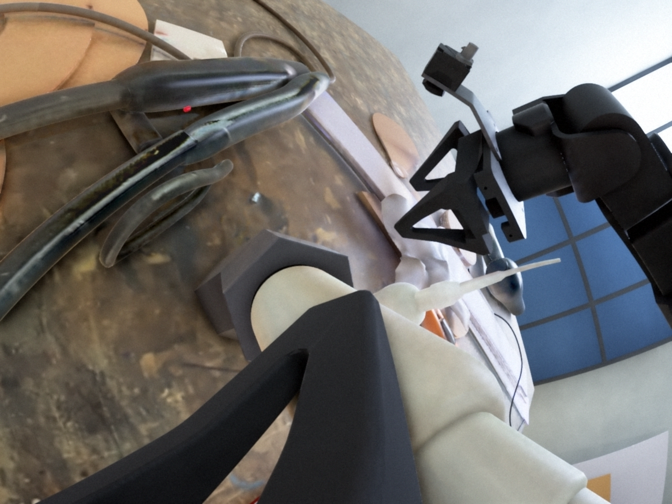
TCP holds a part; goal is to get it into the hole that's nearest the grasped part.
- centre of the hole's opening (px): x=296, y=309
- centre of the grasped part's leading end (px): x=298, y=312
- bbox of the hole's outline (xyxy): [250, 264, 339, 351]
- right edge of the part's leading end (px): x=341, y=306
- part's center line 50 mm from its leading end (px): x=365, y=387
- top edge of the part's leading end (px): x=296, y=265
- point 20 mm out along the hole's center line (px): x=313, y=330
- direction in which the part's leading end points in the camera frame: [-0.38, -0.14, 0.91]
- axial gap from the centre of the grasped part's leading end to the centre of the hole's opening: 7.2 mm
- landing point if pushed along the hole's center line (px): x=292, y=305
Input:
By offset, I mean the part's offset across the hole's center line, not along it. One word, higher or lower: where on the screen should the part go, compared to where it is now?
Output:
lower
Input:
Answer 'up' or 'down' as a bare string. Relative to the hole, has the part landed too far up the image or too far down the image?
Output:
up
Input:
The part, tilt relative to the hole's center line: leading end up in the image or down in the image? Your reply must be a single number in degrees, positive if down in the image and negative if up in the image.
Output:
+1
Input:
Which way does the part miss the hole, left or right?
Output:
left
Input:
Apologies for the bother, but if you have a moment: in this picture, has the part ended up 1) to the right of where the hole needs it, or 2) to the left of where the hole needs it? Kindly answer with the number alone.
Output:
2
